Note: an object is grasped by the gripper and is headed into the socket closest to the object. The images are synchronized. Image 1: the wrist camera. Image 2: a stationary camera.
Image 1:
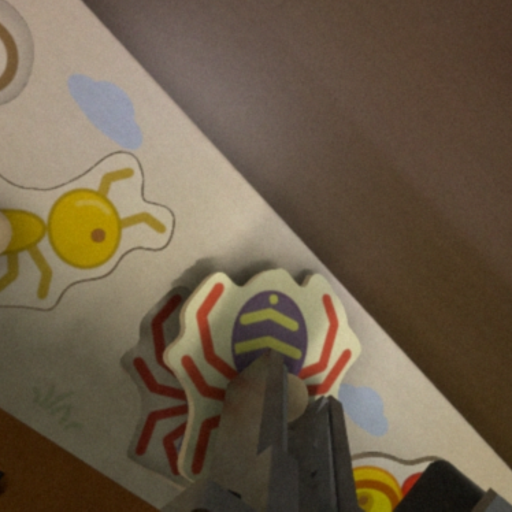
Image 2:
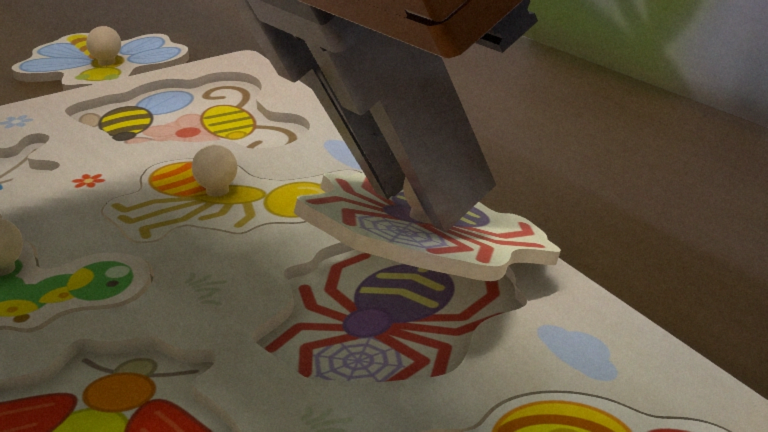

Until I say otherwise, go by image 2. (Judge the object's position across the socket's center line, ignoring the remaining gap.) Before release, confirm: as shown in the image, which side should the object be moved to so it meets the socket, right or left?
Left
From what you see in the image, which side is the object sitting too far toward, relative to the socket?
The right
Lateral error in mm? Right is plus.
9.0 mm
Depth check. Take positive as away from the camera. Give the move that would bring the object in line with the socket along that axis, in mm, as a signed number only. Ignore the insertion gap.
-5.0
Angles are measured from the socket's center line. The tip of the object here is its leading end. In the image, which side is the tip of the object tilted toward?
Left
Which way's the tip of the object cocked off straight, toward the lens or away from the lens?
Toward
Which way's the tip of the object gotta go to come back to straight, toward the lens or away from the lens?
Away
